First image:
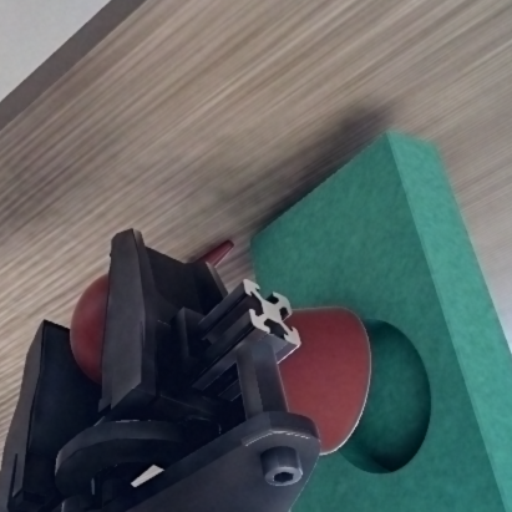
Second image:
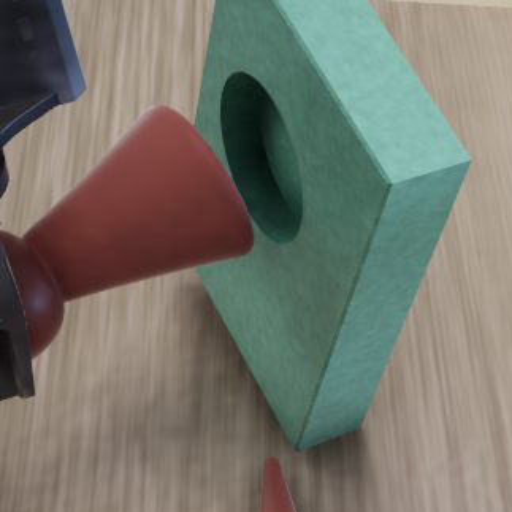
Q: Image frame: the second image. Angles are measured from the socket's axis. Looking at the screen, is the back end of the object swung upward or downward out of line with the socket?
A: downward
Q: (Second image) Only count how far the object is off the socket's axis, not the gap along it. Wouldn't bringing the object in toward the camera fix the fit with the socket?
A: Yes
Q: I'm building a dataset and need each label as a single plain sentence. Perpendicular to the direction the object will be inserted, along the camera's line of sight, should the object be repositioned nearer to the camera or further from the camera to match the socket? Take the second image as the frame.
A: It should be repositioned nearer to the camera.
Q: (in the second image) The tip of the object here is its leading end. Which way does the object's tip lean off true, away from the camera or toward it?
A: Toward
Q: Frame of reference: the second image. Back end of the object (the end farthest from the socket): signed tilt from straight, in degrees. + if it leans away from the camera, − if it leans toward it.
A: 5°
